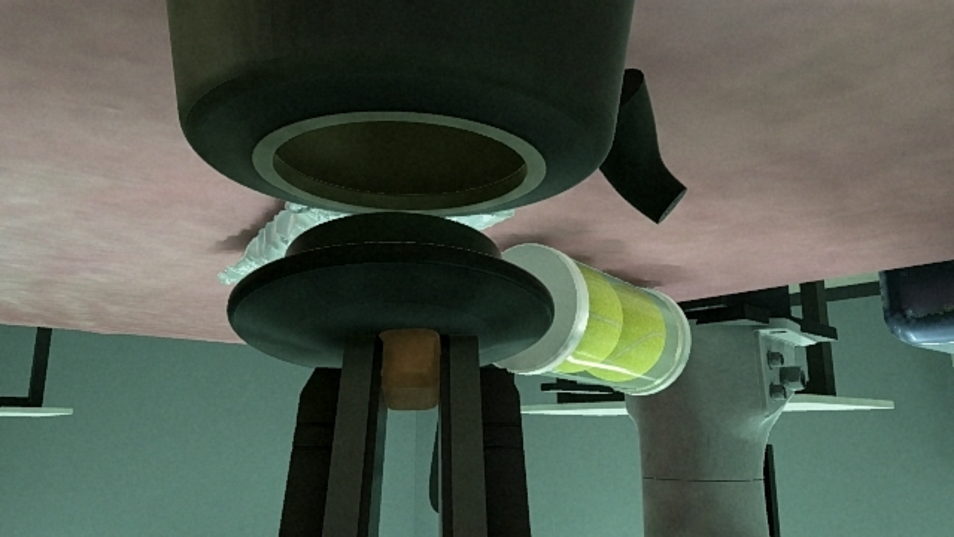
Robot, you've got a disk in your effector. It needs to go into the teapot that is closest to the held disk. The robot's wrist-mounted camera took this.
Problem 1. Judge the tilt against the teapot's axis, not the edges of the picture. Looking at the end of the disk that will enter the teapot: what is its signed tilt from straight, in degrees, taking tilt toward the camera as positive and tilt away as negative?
-13°
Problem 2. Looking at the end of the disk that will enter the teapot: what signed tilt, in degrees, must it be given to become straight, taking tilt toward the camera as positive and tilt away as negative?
13°
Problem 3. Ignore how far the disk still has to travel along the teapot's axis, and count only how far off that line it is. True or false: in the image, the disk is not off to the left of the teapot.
False
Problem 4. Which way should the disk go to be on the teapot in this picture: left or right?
right
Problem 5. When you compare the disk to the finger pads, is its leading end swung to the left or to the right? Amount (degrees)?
left, 1°
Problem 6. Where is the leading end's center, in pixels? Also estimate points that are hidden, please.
(395, 264)
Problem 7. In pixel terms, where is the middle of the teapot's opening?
(401, 173)
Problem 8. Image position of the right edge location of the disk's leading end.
(501, 266)
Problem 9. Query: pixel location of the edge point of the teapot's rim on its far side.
(400, 211)
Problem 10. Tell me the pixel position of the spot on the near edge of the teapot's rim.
(403, 121)
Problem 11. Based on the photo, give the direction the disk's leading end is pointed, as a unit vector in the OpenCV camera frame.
[-0.04, -0.90, 0.43]
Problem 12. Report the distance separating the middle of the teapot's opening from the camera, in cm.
15.0 cm
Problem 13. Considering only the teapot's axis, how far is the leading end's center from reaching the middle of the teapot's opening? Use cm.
1.90 cm
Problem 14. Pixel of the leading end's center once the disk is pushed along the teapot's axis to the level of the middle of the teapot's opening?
(397, 172)
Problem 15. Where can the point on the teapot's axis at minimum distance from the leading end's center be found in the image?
(399, 265)
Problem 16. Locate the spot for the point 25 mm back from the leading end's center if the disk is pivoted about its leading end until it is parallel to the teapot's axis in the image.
(391, 394)
